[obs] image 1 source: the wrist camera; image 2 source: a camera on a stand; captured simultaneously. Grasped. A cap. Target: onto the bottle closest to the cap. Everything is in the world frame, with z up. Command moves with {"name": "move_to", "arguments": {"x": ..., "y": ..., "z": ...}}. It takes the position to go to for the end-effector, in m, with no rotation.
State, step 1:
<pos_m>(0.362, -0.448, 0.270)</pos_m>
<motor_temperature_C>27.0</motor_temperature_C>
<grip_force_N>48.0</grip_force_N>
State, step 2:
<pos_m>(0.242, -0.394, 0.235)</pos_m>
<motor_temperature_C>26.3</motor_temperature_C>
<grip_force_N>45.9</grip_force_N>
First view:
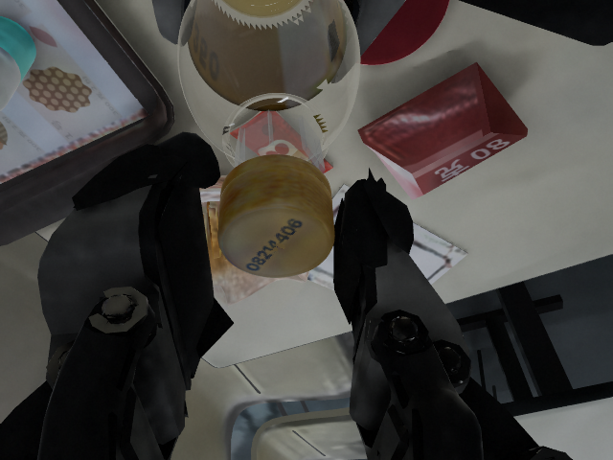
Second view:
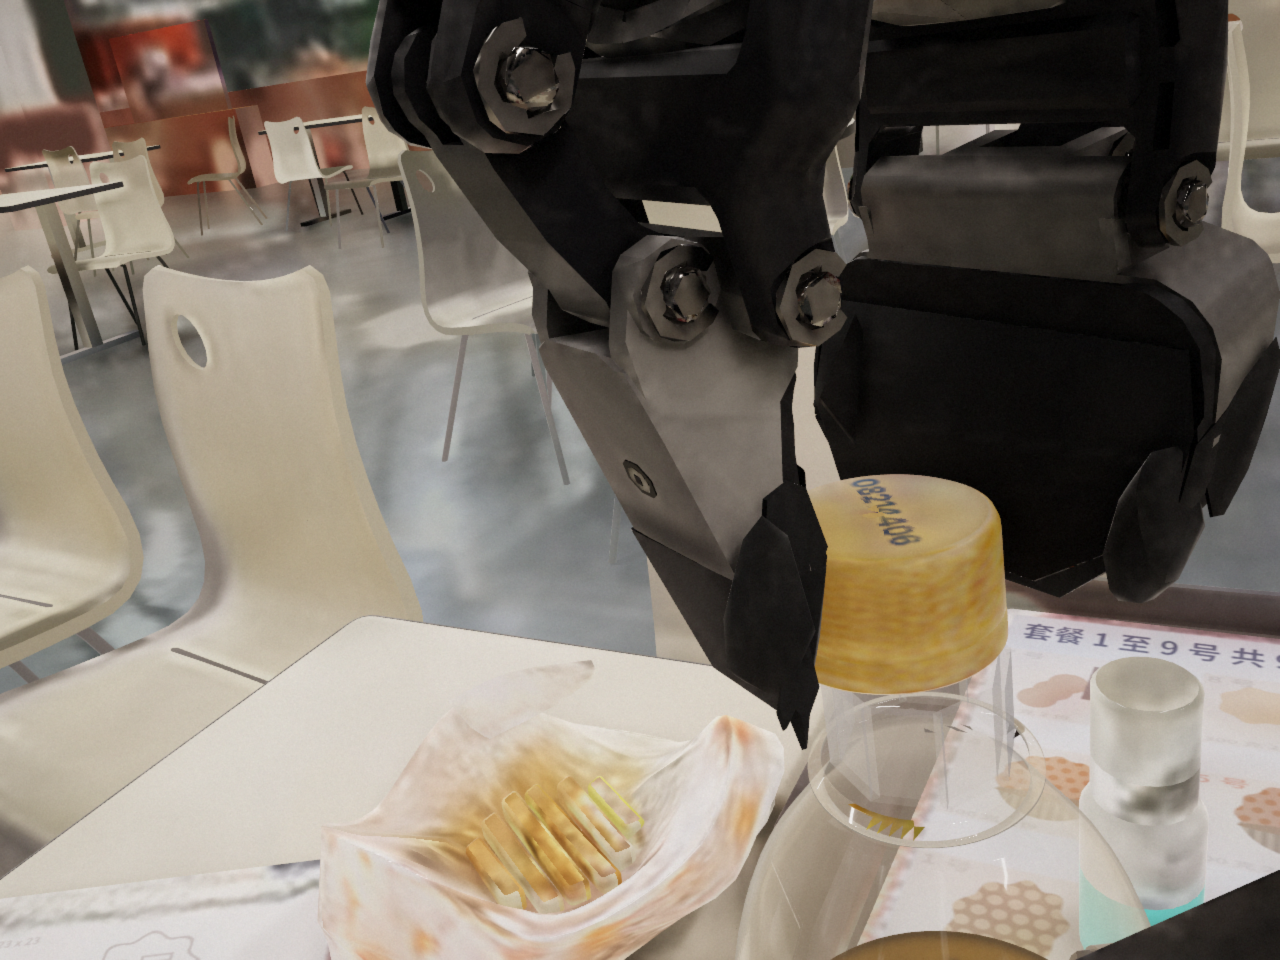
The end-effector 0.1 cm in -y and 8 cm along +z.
{"name": "move_to", "arguments": {"x": 0.242, "y": -0.395, "z": 0.315}}
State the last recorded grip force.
45.9 N
